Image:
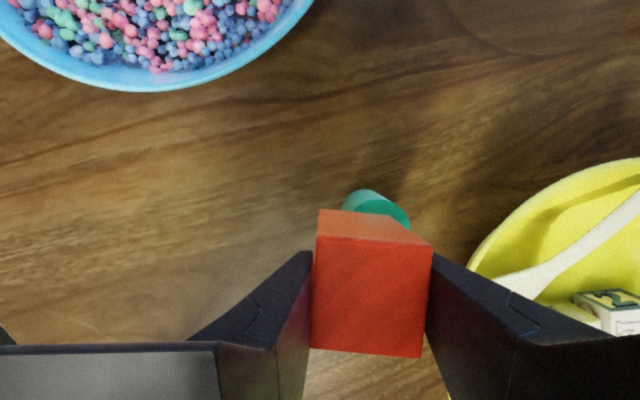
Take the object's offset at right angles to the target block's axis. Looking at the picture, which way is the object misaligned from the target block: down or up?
Down
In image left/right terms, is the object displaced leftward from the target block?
Yes
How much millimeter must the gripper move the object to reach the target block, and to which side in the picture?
12.5 mm to the right
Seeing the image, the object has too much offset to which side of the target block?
The left
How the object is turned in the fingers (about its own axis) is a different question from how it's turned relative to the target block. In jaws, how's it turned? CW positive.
+6°
